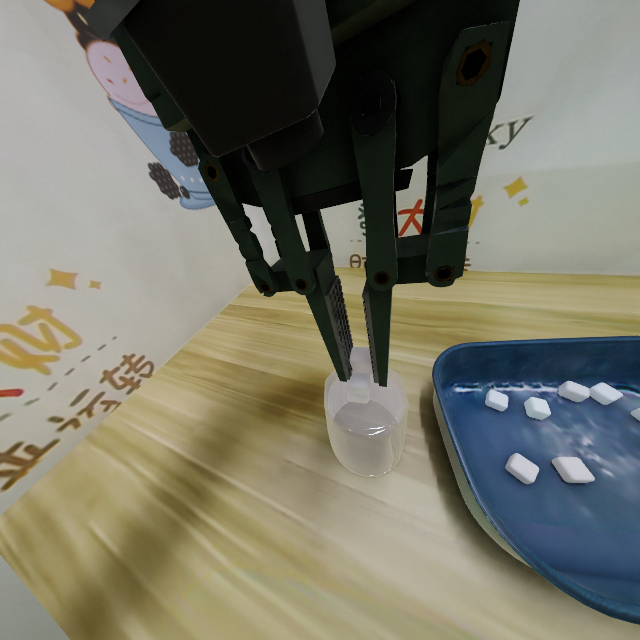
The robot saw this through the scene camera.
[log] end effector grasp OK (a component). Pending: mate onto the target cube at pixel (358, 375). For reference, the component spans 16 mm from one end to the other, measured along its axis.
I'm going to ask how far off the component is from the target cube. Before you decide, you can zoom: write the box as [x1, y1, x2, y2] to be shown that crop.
[330, 310, 430, 410]
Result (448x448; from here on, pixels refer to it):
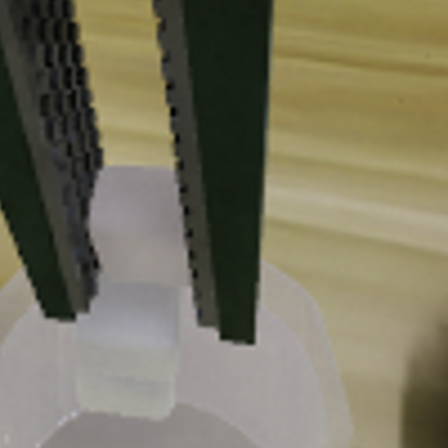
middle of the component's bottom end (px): [157, 253]
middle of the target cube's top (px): [127, 294]
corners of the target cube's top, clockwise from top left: [85, 249], [178, 258], [173, 345], [73, 332]
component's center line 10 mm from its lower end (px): [148, 218]
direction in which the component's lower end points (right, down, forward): [0.28, 0.68, 0.67]
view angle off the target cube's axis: 31°
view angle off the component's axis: 31°
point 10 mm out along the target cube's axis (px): [124, 258]
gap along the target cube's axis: 3.8 mm
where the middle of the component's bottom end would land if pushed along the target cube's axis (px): [157, 267]
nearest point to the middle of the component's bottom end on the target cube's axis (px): [126, 281]

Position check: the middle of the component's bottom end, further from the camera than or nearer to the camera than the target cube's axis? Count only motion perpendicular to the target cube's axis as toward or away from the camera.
further

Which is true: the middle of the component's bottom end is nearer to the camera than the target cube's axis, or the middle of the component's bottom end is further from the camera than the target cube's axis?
further

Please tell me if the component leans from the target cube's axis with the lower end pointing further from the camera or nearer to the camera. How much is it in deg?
3° further

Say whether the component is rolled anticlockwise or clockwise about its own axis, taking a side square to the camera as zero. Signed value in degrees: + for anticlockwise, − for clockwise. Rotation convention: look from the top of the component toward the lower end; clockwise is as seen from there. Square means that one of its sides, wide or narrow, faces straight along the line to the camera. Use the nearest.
-18

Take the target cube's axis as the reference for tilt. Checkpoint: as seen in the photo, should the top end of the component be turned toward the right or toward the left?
right
